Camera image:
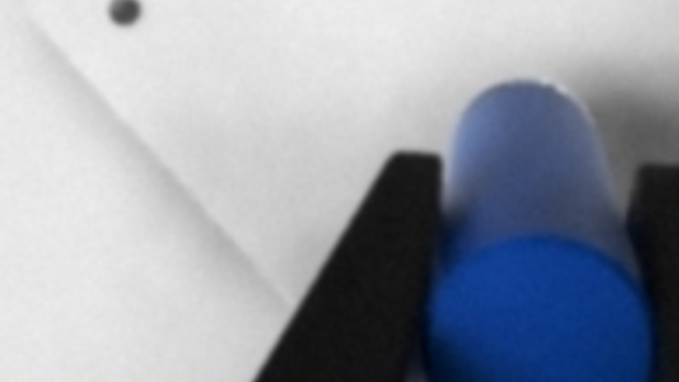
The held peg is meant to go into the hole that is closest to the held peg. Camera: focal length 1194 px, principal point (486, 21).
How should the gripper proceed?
Swing the held peg's rear end 12 degrees up in the image, pivoting on its leading end. Then push it straight in.

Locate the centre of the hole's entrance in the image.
(526, 152)

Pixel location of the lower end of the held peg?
(525, 154)

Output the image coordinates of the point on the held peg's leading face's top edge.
(525, 81)

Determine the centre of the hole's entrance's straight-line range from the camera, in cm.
14.2 cm

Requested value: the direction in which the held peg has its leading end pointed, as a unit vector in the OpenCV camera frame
[0.01, -0.16, 0.99]

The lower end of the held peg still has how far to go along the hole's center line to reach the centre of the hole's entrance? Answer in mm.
Can't tell exactly when looking along the axis: about 5 to 20 mm. A look from the side would help.

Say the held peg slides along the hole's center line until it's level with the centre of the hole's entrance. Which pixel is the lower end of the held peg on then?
(523, 148)
